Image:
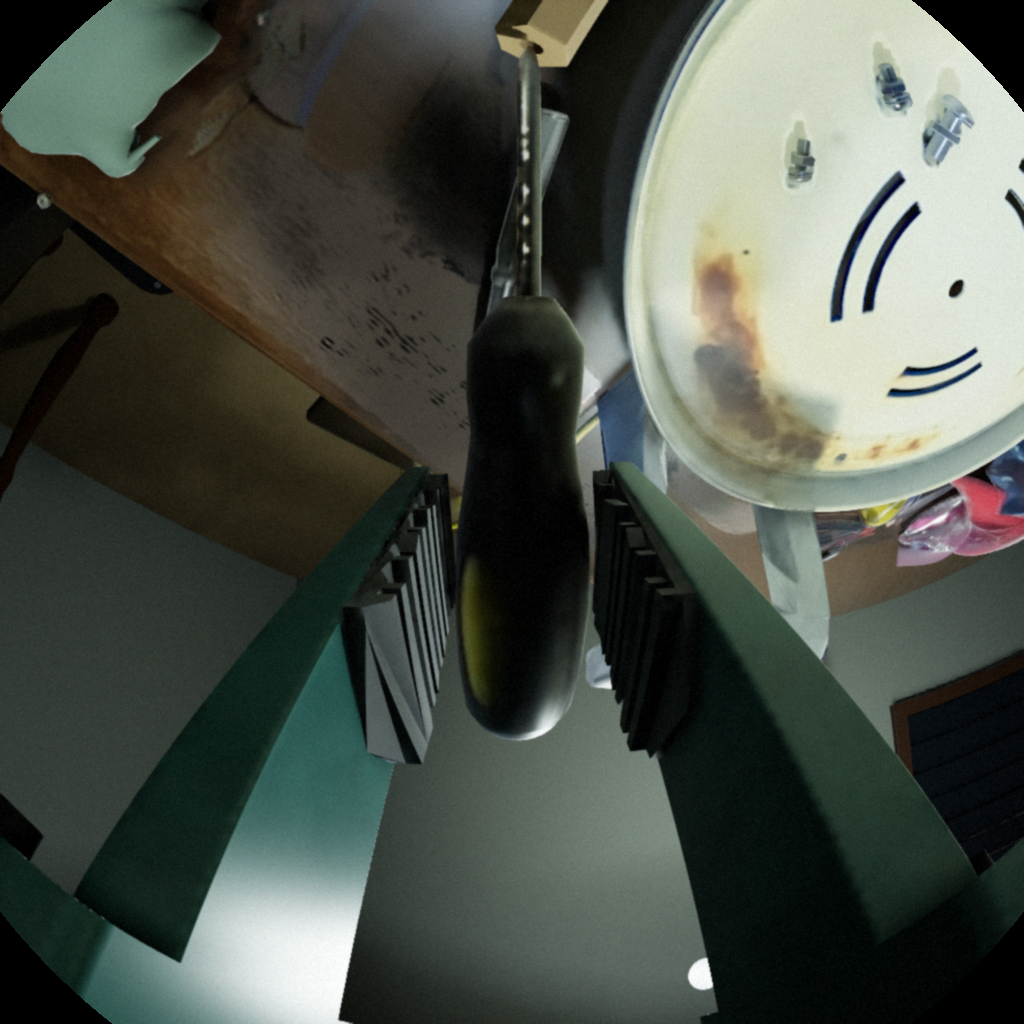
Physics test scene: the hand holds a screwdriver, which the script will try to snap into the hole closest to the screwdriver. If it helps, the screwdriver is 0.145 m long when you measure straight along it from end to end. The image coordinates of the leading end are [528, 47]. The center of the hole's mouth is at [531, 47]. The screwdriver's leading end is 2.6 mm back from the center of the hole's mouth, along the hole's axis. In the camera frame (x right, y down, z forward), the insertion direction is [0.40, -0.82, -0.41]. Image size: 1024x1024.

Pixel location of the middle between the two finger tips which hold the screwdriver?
[521, 528]
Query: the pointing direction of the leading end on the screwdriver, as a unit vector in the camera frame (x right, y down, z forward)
[0.02, -0.94, -0.35]
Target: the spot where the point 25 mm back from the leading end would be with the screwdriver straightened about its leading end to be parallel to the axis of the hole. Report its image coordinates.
[473, 145]
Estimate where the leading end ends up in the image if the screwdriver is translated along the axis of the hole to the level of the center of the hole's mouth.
[534, 38]
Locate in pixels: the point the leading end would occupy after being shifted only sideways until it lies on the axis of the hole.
[526, 55]
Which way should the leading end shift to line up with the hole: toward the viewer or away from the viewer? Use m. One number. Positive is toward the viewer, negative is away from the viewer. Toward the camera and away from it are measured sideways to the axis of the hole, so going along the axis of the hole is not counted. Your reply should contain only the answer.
-0.0039
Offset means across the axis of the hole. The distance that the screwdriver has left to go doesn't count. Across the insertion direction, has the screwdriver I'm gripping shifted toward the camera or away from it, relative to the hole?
It has shifted toward the camera.
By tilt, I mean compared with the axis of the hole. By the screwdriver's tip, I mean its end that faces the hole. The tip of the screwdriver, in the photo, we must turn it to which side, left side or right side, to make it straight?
right
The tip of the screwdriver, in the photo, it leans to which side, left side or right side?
left
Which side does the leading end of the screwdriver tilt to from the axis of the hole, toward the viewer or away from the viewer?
away
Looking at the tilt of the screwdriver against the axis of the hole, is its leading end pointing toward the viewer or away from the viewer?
away
